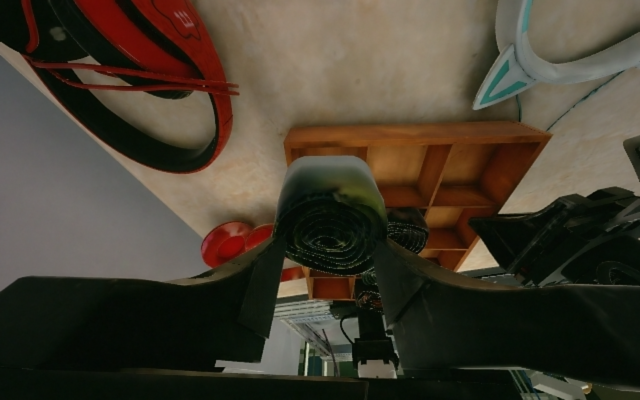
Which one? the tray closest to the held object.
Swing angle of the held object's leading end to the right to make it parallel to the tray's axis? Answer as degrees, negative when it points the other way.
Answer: 0
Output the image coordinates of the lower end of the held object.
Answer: [328, 193]
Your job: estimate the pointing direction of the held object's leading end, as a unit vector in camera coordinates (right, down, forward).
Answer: [0.04, -0.61, 0.79]
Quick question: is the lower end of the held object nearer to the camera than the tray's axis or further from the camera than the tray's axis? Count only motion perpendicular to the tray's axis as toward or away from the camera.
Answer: Nearer
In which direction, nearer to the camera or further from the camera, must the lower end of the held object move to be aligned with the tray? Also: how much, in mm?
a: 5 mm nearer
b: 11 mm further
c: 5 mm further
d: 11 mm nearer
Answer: b
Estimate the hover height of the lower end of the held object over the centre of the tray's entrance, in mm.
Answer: 41
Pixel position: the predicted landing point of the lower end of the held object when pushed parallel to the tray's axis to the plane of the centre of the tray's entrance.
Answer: [328, 172]
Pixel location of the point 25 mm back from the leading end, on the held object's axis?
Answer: [327, 210]
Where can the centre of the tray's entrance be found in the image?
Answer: [329, 180]
